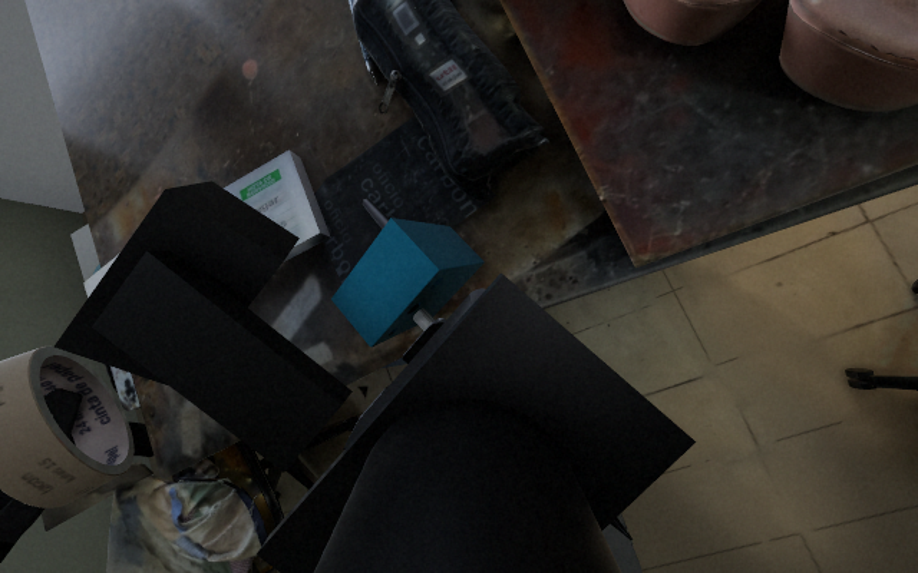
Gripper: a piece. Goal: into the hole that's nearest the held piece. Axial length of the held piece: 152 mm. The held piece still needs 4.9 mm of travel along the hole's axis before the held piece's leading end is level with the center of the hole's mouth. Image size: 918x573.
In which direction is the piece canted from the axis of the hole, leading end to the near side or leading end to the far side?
far side
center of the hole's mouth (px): (414, 308)
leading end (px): (419, 314)
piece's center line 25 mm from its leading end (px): (445, 341)
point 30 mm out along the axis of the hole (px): (445, 343)
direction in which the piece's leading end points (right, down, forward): [-0.68, -0.64, 0.37]
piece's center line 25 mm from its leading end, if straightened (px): (445, 343)
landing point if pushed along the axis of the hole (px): (414, 308)
